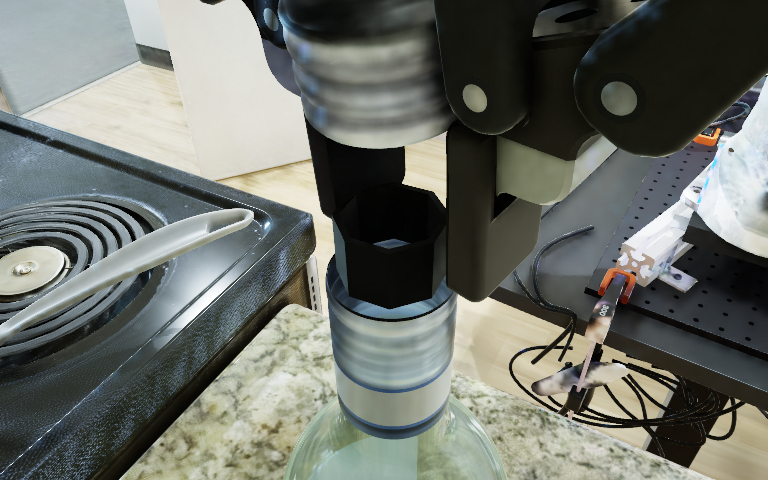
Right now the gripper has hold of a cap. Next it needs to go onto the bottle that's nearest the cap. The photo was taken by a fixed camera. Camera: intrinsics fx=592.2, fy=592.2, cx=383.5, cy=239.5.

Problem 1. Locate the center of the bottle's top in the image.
(391, 214)
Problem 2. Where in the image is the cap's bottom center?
(392, 94)
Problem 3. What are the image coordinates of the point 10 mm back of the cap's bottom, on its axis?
(384, 38)
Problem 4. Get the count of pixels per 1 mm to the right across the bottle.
4.9
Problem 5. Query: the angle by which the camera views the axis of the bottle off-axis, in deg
53.3
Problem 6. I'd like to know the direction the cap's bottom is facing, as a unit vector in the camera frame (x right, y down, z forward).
[0.13, 0.69, 0.72]
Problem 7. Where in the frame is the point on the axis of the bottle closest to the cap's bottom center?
(389, 81)
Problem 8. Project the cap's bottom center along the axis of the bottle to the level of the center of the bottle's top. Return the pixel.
(393, 231)
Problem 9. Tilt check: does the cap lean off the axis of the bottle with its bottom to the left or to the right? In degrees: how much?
6.3° right
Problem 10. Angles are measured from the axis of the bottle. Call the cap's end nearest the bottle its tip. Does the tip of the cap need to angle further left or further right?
Further left
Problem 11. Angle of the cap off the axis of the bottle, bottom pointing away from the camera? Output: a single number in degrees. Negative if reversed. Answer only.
7.1
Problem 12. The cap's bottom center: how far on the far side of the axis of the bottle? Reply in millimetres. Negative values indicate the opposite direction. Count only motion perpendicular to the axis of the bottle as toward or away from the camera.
-5.3
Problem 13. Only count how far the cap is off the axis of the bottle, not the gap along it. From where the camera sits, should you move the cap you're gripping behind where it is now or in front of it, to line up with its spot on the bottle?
Behind
